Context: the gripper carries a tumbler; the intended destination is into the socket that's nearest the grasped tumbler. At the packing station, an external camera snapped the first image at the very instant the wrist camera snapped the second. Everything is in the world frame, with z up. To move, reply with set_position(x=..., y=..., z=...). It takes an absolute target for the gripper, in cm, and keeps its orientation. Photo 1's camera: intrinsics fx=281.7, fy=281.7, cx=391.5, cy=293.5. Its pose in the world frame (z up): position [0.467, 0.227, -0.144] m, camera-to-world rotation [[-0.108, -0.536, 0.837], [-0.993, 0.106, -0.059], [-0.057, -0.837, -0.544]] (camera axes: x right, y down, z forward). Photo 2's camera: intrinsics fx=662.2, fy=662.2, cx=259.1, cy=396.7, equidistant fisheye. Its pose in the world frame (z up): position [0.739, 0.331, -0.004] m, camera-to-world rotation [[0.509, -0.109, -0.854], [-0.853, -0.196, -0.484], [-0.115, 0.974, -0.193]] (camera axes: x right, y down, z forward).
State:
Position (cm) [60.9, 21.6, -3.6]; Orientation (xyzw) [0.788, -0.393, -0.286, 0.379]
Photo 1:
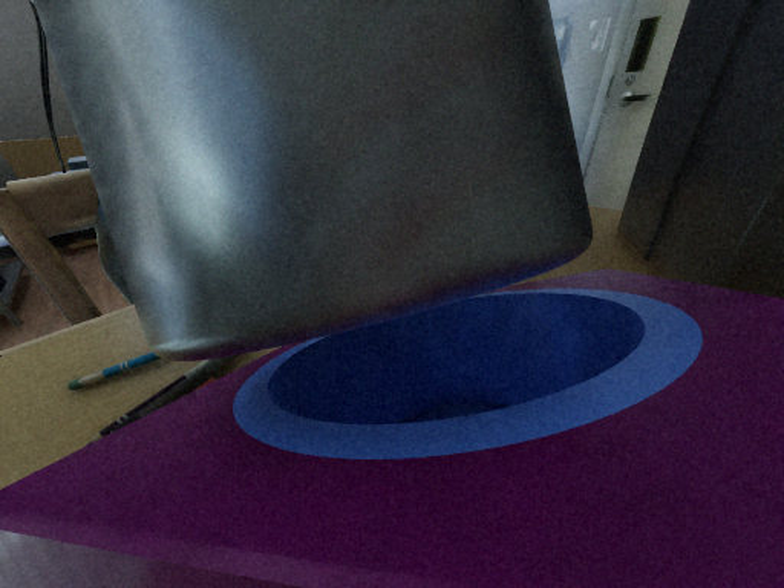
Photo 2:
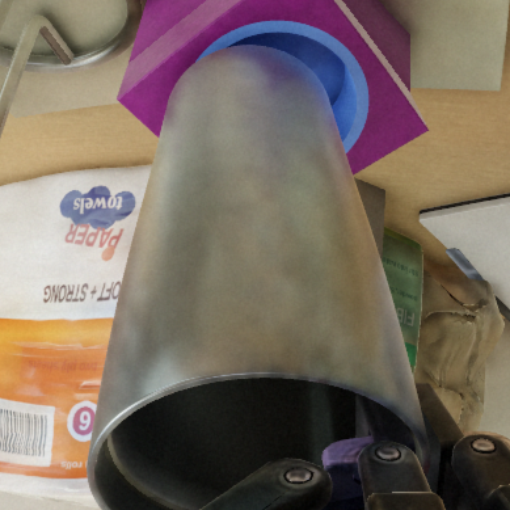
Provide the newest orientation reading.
[0.788, -0.393, -0.286, 0.379]
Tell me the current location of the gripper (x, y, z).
[60.9, 21.6, -3.6]
